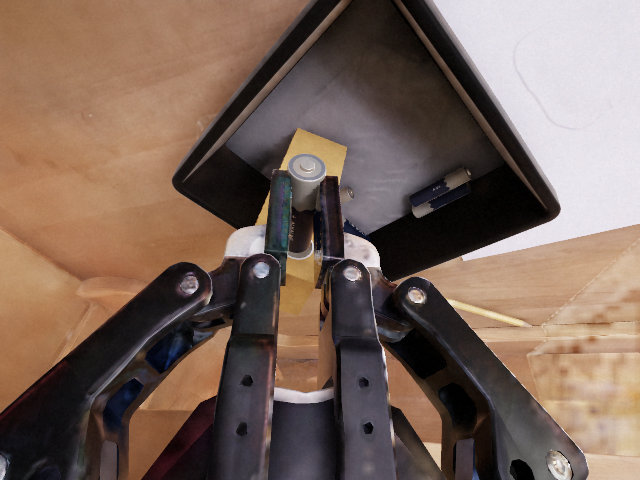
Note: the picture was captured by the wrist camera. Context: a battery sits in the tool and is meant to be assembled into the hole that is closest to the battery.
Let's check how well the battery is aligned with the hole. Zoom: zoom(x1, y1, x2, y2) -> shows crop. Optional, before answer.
zoom(240, 140, 390, 290)
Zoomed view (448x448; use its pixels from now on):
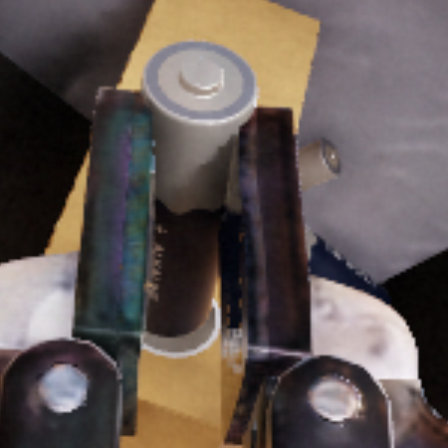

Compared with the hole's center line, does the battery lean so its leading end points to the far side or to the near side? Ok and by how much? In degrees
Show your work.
Leading end at (168, 301)
50 mm back along its center line: (201, 74)
If it were straight, that would be at (268, 63)
The difference has a component of 31.7 px to the near side
At about 5.05 px/mm, that's 31.7 / 5.05 = 6.3 mm
Its tail end leans asin(6.3 / 50) = 7° that way, so its leading end points to the far side
Answer: 7 deg to the far side
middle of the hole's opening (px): (167, 310)
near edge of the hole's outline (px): (151, 348)
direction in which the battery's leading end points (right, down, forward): [-0.14, 0.54, 0.83]
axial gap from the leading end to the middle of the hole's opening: 2.4 mm
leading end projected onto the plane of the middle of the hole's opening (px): (164, 309)
